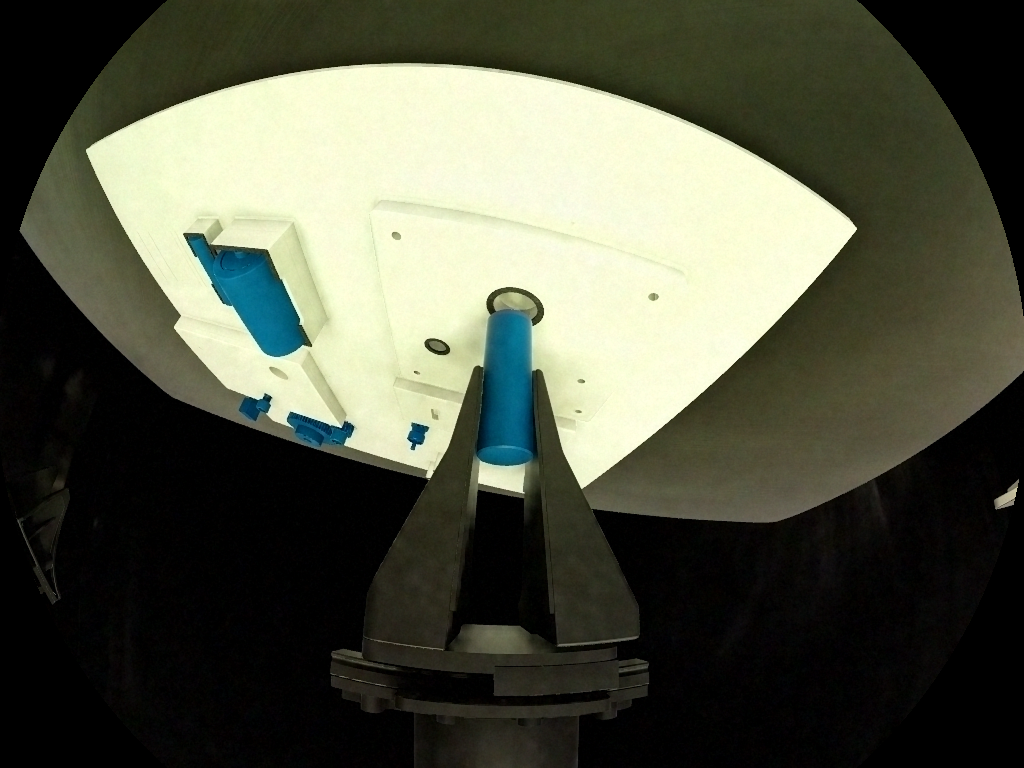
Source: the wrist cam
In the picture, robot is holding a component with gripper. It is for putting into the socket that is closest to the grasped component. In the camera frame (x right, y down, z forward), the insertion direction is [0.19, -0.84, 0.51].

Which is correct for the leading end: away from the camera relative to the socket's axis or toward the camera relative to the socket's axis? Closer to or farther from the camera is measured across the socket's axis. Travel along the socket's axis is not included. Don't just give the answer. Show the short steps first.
Leading end at [509, 323], socket at [514, 308]
Gap along the axis ≈ 10.7 mm
Pushed straight in, it lands at [515, 302]
Its miss has a component of 6.3 px toward the camera
Scale that way ≈ 1.82 px/mm
Offset = 6.3 / 1.82 = 3.5 mm
=> toward
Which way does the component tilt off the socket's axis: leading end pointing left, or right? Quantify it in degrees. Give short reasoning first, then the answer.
Leading end at [509, 323]
30 mm back along its center line: [507, 398]
If it were straight, that would be at [490, 396]
The difference has a component of 16.6 px right
At about 3.28 px/mm, that's 16.6 / 3.28 = 5.1 mm
Its tail end leans asin(5.1 / 30) = 10° that way, so its leading end points left
=> left, 10°
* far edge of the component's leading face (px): [505, 337]
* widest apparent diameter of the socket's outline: 45 px
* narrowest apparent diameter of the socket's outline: 30 px
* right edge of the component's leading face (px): [531, 326]
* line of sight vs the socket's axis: 47°
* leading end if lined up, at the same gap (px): [509, 329]
